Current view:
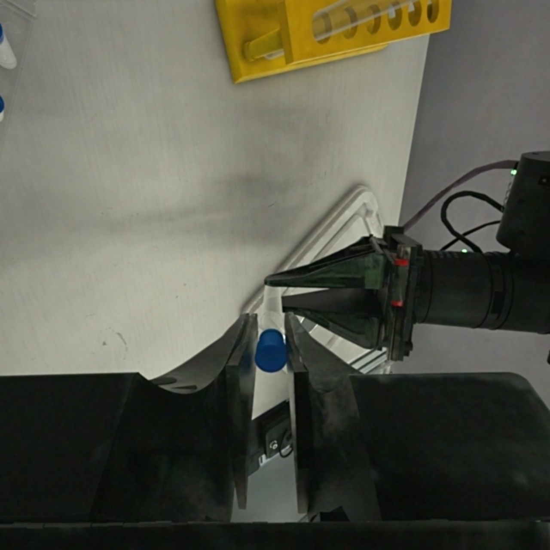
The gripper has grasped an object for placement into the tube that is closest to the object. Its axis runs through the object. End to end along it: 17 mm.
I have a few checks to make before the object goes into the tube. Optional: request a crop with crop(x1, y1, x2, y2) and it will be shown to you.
crop(210, 270, 320, 380)
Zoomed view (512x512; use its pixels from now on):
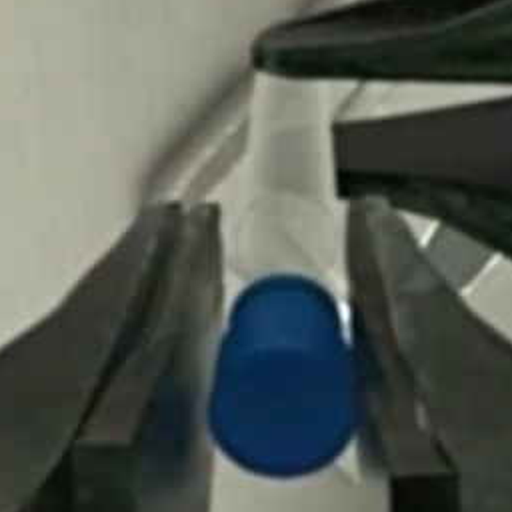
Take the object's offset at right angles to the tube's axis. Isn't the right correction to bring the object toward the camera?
No
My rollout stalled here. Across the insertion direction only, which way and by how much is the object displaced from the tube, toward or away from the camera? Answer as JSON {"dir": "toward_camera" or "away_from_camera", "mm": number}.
{"dir": "toward_camera", "mm": 4.6}
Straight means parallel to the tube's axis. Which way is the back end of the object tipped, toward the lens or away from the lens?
Away from the lens
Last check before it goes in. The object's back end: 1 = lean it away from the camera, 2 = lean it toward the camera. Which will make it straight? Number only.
2
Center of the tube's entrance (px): (287, 240)
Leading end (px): (285, 317)
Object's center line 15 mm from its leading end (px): (282, 404)
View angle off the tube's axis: 23°
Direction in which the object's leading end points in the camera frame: [0.01, -0.30, 0.95]
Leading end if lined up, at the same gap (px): (285, 360)
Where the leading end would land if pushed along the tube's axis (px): (288, 204)
